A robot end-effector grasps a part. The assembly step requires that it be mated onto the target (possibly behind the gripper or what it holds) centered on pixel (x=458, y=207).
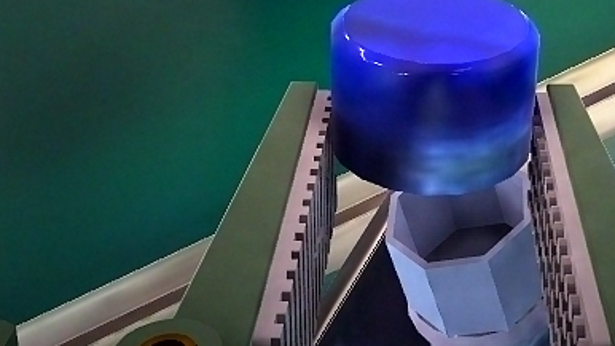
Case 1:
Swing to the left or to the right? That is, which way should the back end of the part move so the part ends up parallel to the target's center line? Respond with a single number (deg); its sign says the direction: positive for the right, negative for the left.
-18
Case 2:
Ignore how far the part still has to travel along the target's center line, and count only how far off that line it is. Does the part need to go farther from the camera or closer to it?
Farther from the camera, by 4 mm.
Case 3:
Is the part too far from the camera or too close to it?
Too close to the camera, by 4 mm.
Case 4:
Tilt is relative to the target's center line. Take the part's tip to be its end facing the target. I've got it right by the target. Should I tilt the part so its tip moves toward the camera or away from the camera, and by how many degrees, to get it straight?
Tip away from the camera, 7°
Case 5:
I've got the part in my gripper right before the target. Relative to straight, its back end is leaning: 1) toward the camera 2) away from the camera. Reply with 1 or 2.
2
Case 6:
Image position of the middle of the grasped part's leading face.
[430, 137]
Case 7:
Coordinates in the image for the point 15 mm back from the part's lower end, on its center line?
[433, 57]
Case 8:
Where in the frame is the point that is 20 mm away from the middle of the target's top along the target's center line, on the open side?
[432, 124]
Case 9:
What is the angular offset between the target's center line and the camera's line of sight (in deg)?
47
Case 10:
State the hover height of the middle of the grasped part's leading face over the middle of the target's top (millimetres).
21
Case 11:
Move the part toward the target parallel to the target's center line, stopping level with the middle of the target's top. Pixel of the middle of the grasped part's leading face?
[459, 226]
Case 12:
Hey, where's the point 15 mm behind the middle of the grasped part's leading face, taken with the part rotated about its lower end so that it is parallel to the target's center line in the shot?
[408, 68]
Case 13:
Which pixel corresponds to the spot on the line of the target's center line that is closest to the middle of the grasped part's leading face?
[430, 120]
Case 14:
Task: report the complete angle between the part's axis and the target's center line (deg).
19
